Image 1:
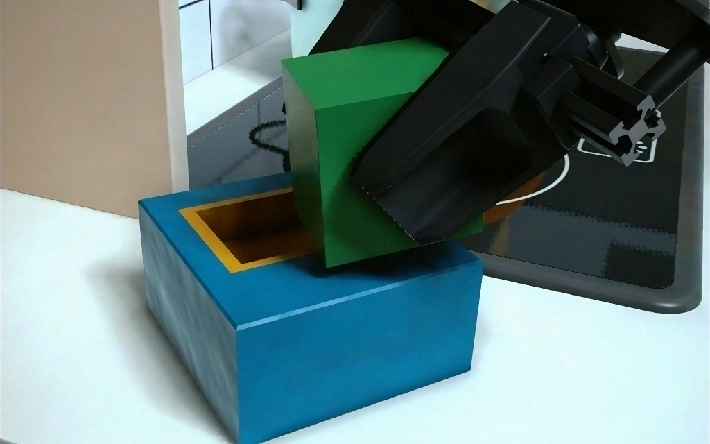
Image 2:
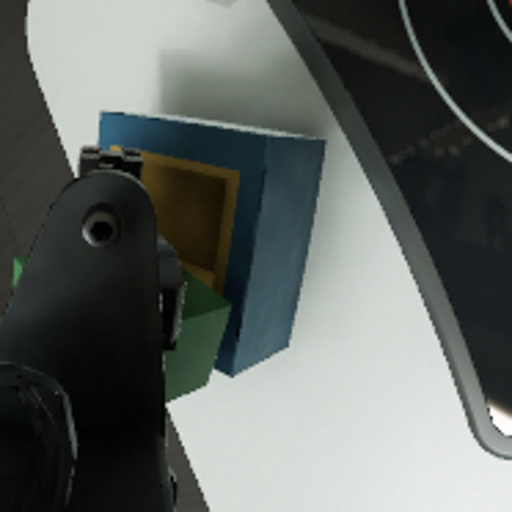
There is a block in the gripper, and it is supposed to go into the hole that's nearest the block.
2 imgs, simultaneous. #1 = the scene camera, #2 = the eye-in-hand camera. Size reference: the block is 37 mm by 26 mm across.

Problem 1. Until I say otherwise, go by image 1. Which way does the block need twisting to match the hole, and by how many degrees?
Counterclockwise, 11°
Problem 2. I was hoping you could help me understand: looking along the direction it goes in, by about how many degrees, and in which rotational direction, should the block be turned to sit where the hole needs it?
11° counterclockwise
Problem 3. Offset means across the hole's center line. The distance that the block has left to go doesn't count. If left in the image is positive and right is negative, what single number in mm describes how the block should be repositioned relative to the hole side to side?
+22.1 mm
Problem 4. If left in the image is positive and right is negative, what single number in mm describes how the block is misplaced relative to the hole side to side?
-22.1 mm
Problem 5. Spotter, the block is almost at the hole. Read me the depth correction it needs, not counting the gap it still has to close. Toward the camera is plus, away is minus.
-11.8 mm
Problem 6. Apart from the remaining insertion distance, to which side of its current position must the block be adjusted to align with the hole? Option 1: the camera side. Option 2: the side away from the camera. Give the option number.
2
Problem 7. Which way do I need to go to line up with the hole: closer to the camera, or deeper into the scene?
Deeper into the scene.
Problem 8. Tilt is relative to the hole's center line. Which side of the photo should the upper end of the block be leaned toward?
The right.
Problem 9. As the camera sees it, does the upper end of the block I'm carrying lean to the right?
No
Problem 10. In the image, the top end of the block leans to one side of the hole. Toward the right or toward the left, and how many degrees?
Toward the left, 4°
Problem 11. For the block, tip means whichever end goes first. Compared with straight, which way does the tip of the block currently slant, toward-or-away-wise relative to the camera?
Away from the camera
